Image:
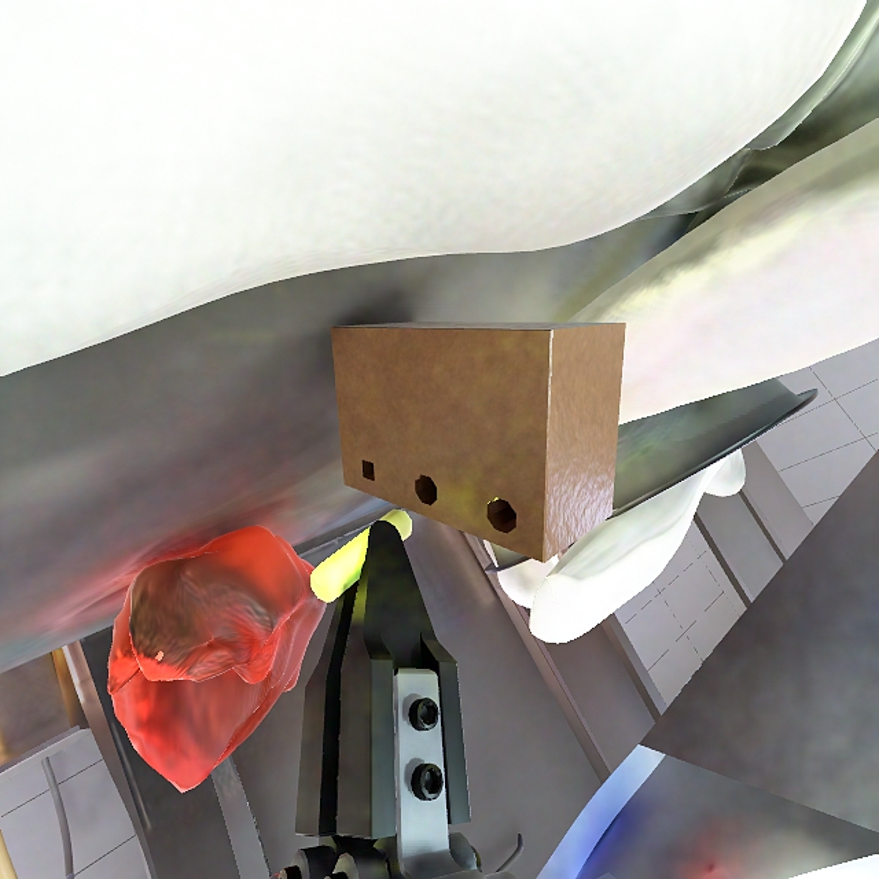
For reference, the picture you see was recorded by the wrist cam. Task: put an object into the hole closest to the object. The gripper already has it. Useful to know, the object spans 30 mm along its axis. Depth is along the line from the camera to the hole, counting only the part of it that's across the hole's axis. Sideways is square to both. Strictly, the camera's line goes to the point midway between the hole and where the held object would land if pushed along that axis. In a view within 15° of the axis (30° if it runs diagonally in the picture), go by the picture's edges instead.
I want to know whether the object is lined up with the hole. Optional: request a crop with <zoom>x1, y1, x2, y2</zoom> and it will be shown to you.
<zoom>230, 400, 470, 640</zoom>
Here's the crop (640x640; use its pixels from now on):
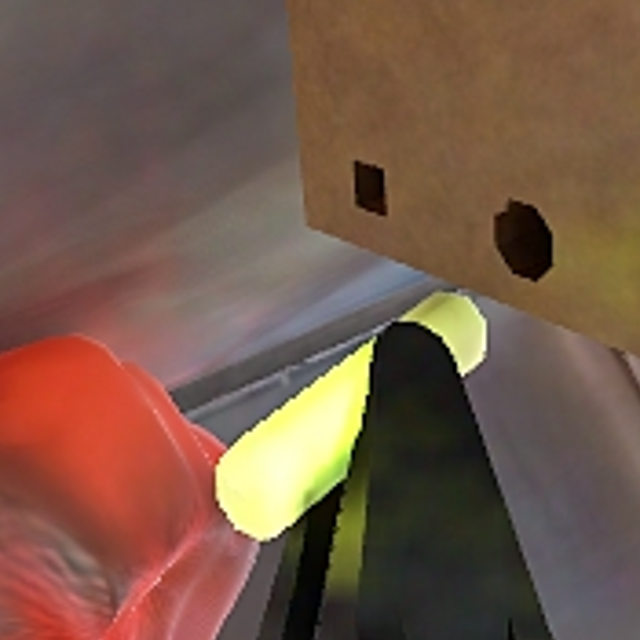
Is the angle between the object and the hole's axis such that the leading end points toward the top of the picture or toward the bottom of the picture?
Up
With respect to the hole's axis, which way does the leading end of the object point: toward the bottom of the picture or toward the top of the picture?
Up
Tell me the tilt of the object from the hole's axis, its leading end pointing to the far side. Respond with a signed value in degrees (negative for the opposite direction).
5
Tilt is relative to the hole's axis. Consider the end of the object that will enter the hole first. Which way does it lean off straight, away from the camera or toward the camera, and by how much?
Away from the camera, 5°
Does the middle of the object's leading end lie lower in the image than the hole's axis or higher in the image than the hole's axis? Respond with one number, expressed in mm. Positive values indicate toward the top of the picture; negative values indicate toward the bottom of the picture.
-5.3
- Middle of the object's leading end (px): (461, 321)
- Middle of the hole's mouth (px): (523, 240)
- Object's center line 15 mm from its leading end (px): (361, 401)
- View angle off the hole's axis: 50°
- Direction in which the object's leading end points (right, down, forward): [0.56, -0.36, 0.75]
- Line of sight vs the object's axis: 51°
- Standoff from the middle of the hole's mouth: 11.4 mm
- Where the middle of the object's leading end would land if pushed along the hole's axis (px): (540, 286)
